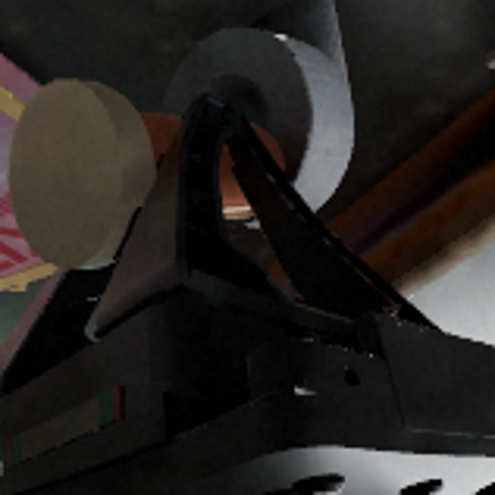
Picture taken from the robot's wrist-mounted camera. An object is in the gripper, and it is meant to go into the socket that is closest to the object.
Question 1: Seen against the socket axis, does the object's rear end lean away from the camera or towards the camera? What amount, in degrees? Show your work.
Leading end at [248, 170]
50 mm back along its center line: [103, 166]
If it were straight, that would be at [98, 151]
The difference has a component of 6.6 px towards the camera
At about 2.82 px/mm, that's 6.6 / 2.82 = 2.3 mm
Its rear end leans asin(2.3 / 50) = 3° that way, so its leading end points away from the camera
So: Towards, 3 degrees
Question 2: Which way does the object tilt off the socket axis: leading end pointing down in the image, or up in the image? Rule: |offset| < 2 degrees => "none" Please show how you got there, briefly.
Leading end at [248, 170]
50 mm back along its center line: [103, 166]
If it were straight, that would be at [98, 151]
The difference has a component of 14.1 px down in the image
At about 4.54 px/mm, that's 14.1 / 4.54 = 3.1 mm
Its rear end leans asin(3.1 / 50) = 4° that way, so its leading end points up in the image
So: Up
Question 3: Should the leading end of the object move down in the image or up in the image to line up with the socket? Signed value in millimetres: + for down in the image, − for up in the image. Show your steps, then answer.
Leading end at [248, 170], socket at [226, 124]
Gap along the axis ≈ 3.7 mm
Pushed straight in, it lands at [257, 170]
Its miss has a component of 41.9 px down in the image
Scale that way ≈ 3.52 px/mm
Offset = 41.9 / 3.52 = 11.9 mm
So: -11.9
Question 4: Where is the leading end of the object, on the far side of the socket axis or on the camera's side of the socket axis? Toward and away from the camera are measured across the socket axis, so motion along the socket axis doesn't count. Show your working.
Leading end at [248, 170], socket at [226, 124]
Gap along the axis ≈ 3.7 mm
Pushed straight in, it lands at [257, 170]
Its miss has a component of 36.3 px towards the camera
Scale that way ≈ 2.7 px/mm
Offset = 36.3 / 2.7 = 13.4 mm
So: Camera's side
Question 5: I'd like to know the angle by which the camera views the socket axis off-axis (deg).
43 degrees
